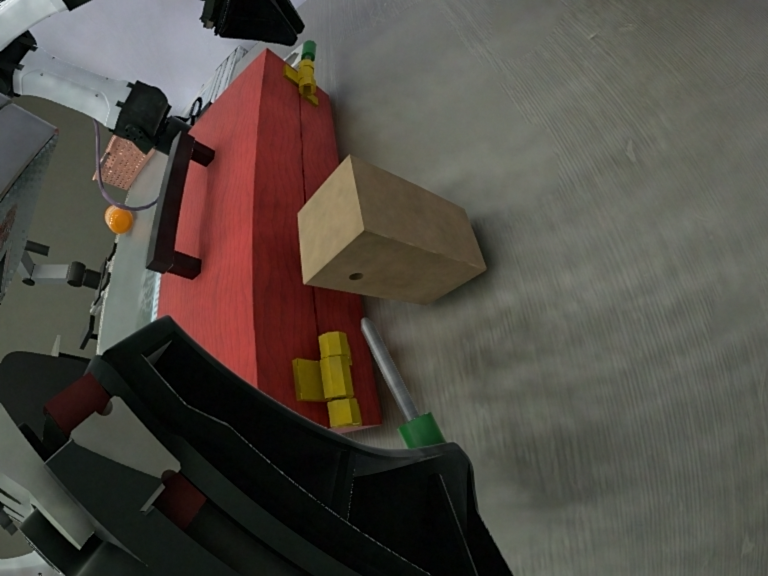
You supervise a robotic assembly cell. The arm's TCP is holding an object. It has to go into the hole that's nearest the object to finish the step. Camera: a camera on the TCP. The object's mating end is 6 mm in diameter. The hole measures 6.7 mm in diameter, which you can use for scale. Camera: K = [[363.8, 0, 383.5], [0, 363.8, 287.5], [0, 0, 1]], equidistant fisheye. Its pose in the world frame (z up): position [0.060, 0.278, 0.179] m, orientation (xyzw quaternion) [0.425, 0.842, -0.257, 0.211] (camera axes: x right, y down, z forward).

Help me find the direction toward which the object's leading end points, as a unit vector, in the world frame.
[-0.37, -0.92, 0.12]
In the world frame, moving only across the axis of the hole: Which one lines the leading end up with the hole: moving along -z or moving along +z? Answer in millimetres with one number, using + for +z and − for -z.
4
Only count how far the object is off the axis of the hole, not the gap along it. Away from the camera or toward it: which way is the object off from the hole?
away
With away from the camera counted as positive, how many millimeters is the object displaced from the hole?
4 mm
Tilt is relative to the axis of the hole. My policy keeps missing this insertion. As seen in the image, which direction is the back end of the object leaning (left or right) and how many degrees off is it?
Right, 14 degrees
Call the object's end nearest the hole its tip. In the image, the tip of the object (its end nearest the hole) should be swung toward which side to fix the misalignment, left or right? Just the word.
right
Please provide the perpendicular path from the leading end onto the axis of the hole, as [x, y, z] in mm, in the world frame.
[-2.0, 1.4, 3.6]
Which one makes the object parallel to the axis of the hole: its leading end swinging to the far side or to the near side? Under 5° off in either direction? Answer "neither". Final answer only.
neither
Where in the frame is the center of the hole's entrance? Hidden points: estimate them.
(356, 276)
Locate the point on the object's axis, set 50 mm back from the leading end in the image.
(415, 424)
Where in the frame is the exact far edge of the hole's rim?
(356, 279)
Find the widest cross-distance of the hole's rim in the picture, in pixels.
15 px
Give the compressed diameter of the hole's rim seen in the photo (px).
7 px
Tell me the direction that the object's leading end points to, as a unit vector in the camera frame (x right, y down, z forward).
[-0.42, -0.81, 0.41]
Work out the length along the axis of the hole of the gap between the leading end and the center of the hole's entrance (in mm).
19 mm
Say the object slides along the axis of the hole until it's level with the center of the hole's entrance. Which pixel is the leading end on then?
(357, 280)
